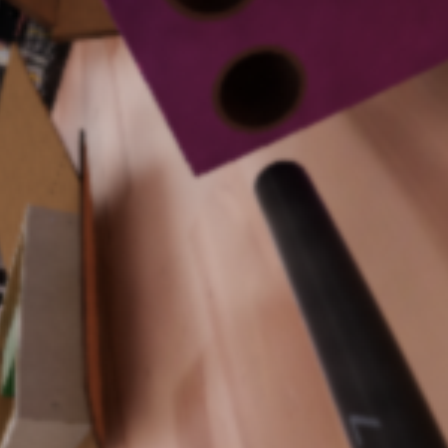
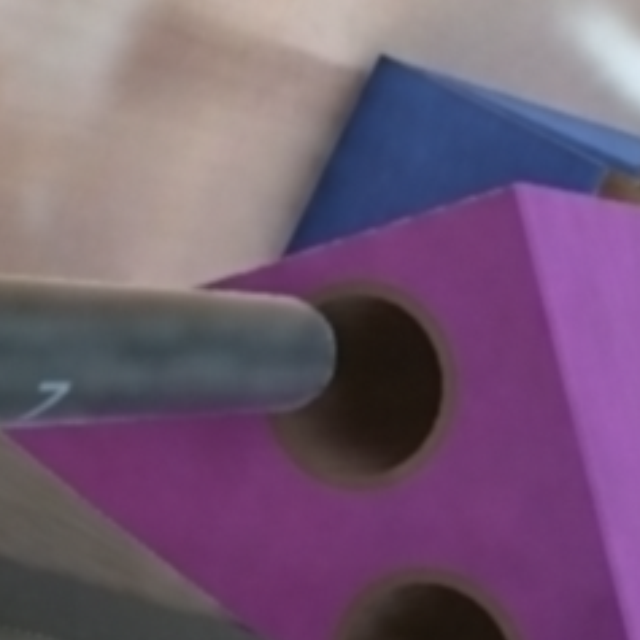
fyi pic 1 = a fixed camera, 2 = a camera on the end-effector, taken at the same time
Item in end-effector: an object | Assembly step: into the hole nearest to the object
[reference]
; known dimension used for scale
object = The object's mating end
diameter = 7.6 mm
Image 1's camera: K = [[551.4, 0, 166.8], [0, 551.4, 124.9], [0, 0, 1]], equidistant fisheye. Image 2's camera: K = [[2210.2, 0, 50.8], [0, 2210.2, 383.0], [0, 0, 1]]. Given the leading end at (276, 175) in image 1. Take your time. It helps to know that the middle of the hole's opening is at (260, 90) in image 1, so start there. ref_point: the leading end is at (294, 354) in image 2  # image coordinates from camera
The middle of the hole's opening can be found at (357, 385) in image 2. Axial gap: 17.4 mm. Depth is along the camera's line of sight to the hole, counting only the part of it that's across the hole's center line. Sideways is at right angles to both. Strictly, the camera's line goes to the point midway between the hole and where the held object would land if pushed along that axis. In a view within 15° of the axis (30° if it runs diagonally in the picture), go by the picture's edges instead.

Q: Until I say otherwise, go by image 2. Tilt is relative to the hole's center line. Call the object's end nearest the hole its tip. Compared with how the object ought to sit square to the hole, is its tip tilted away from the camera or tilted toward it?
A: Away from the camera

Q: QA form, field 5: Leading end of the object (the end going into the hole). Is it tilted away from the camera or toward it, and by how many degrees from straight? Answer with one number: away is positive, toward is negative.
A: 2°

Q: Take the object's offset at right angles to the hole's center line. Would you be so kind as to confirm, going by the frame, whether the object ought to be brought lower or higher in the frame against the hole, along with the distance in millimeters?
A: Lower, 2.2 mm

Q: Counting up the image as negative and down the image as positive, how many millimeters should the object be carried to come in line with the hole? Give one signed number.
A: +2.2 mm

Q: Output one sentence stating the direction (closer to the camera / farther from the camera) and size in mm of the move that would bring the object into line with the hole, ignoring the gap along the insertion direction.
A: Move it 3.5 mm farther from the camera.

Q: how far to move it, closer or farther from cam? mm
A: farther, 3.5 mm
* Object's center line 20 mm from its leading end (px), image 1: (331, 292)
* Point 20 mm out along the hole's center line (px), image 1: (309, 167)
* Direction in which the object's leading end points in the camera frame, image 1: [-0.13, -0.53, 0.84]
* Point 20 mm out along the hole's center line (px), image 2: (227, 388)
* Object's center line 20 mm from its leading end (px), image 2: (147, 352)
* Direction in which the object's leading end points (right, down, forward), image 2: [0.51, -0.01, 0.86]
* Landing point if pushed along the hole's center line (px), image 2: (402, 354)
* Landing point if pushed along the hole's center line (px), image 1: (239, 107)

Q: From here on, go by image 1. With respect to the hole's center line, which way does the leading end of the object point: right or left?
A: Right

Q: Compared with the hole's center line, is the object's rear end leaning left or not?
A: Yes
